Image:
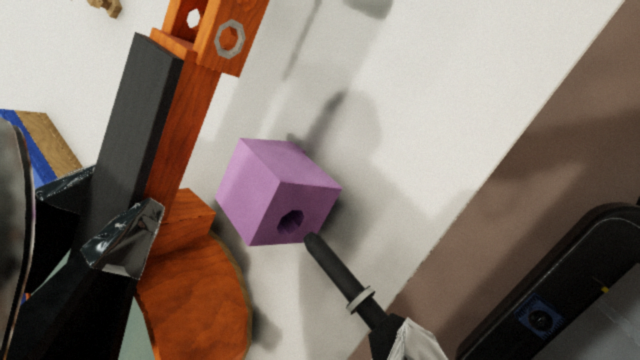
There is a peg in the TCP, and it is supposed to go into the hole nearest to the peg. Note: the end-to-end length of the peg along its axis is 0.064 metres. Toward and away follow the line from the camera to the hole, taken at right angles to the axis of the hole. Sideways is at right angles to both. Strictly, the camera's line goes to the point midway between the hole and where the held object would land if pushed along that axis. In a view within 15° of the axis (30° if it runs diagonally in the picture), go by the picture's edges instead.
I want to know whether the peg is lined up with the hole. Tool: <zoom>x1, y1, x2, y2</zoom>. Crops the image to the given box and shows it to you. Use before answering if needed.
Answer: <zoom>260, 210, 380, 330</zoom>
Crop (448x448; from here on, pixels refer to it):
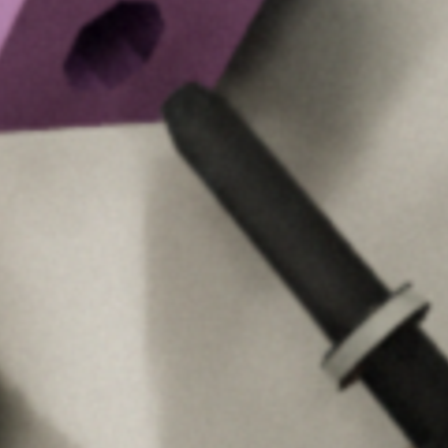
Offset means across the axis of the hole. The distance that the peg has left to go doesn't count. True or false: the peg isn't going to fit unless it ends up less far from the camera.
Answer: False
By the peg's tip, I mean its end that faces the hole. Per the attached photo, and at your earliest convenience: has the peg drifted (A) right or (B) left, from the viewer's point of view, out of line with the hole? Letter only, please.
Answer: A
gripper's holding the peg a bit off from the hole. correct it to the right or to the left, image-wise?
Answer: to the left
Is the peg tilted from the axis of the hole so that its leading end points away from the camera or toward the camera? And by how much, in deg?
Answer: toward, 13 deg
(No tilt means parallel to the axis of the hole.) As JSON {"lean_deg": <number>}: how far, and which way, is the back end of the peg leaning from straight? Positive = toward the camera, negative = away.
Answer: {"lean_deg": -13}
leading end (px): (177, 96)
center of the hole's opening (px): (114, 46)
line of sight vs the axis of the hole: 54 deg
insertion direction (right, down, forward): [-0.58, -0.54, 0.61]
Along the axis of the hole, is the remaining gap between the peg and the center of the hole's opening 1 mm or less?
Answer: no
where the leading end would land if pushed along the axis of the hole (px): (120, 29)
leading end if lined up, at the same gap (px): (171, 113)
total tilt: 13 deg
